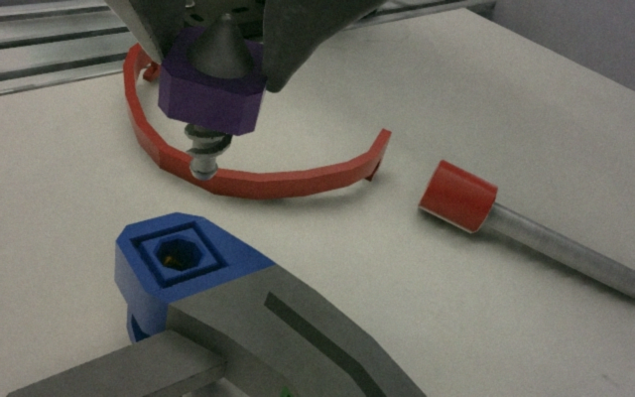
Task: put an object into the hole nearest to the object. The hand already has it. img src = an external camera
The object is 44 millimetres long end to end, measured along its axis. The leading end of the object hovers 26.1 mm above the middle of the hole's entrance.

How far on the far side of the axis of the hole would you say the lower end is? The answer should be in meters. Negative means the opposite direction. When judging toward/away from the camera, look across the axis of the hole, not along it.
0.0022

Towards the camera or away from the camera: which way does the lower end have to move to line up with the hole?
Towards

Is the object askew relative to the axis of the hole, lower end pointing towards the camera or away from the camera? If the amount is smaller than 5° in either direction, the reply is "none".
Away

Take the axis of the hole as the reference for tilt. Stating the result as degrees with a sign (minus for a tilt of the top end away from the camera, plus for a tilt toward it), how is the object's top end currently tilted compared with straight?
+7°
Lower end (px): (202, 173)
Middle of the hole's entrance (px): (179, 252)
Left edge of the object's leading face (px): (190, 171)
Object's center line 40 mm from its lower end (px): (224, 33)
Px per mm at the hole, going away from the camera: 2.6
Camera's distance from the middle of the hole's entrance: 16.0 cm
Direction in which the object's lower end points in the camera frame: [-0.25, 0.68, 0.69]
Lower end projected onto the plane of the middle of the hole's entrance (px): (192, 247)
